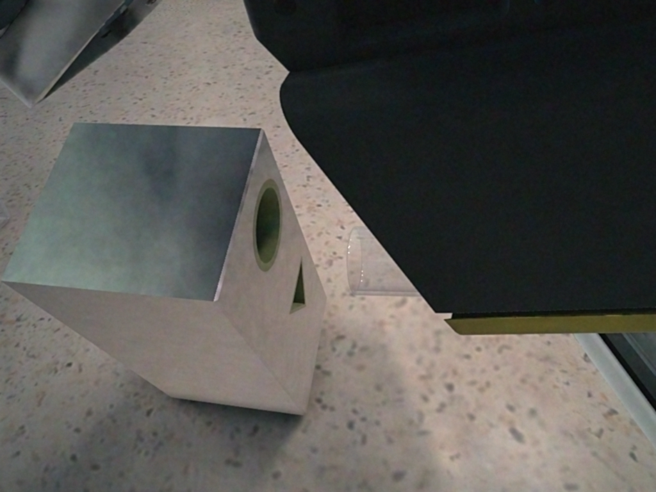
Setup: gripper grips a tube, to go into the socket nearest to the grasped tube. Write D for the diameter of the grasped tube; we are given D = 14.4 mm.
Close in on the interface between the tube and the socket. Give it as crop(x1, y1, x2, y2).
crop(210, 120, 460, 370)
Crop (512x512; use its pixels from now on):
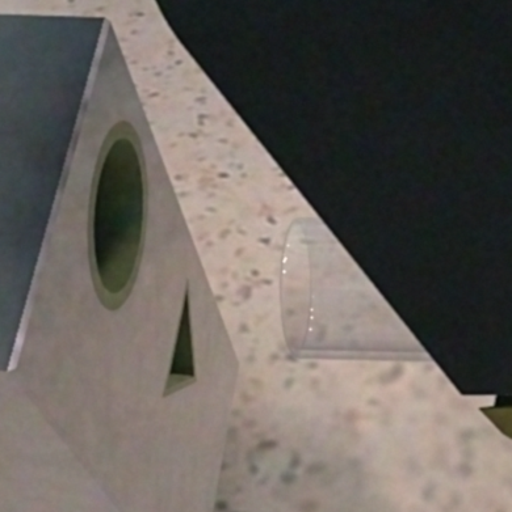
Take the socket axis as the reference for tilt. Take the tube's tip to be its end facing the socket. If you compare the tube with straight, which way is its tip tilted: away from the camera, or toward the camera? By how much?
Away from the camera, 4 degrees
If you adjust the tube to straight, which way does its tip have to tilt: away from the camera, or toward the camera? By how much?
Toward the camera, 4 degrees
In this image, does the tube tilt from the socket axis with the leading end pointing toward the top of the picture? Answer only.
no
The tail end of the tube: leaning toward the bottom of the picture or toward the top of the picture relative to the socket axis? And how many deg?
up, 4 deg
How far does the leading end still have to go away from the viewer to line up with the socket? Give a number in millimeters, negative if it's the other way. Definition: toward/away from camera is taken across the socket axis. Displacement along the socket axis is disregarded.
7.0
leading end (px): [295, 287]
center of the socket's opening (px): [119, 216]
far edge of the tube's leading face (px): [311, 287]
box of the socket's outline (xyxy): [93, 137, 143, 293]
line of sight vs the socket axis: 72 deg
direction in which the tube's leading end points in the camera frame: [-0.96, 0.00, 0.27]
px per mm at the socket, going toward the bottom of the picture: 8.9
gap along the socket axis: 21.6 mm
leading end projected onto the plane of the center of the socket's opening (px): [95, 272]
